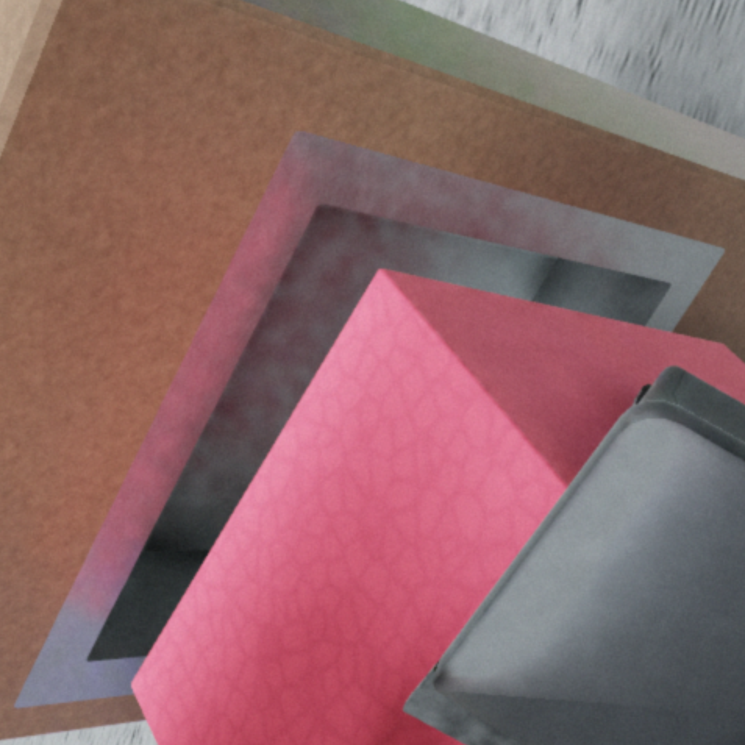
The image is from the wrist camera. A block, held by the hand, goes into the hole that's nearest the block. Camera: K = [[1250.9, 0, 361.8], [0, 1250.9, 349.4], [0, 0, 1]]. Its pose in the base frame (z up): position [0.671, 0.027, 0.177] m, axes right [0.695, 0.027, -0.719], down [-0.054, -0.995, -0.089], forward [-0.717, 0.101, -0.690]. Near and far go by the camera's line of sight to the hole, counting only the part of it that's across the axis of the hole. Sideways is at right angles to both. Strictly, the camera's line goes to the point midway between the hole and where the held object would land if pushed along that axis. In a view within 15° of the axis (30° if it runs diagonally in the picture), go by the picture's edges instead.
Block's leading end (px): [442, 503]
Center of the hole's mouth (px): [398, 460]
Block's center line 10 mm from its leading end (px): [486, 563]
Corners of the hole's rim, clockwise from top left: [318, 202], [672, 283], [450, 627], [85, 662]
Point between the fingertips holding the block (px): [565, 637]
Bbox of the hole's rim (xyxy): [85, 202, 672, 662]
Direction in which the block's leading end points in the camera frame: [-0.47, -0.61, 0.64]
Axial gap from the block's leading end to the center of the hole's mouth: 9 mm
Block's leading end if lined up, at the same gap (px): [440, 507]
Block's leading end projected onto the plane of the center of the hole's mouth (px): [400, 456]
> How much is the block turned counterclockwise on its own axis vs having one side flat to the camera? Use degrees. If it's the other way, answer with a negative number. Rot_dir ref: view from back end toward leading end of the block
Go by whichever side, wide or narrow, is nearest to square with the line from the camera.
32
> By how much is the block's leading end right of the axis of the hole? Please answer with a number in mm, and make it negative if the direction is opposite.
0
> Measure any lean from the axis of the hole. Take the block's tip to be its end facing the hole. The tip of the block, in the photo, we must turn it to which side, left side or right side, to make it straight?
left
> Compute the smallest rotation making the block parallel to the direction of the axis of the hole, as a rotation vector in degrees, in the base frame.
[2, 2, 3]
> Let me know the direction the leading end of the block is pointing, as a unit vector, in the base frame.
[-0.75, 0.66, -0.04]
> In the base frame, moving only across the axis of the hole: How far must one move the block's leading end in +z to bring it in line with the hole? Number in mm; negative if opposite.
0
